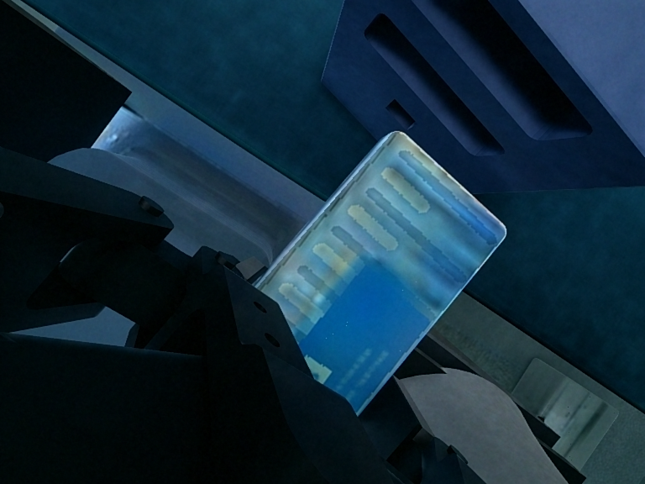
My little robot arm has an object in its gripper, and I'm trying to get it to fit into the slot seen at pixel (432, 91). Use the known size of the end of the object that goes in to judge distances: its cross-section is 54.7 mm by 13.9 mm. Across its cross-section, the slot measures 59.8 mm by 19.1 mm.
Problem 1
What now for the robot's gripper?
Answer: Tilt the object's rear end 3.0 degrees left and 2.8 degrees away from the camera, pivoting on its leading end. Roll it 6.1 degrees clockwise, as seen from its rear end. Shift the object 2.40 cm left and 0.98 cm towards the camera. Then guide it straight in.
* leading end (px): [446, 178]
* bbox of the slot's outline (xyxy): [364, 16, 504, 156]
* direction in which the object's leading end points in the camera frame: [0.65, -0.76, 0.04]
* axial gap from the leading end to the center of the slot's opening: 1.41 cm
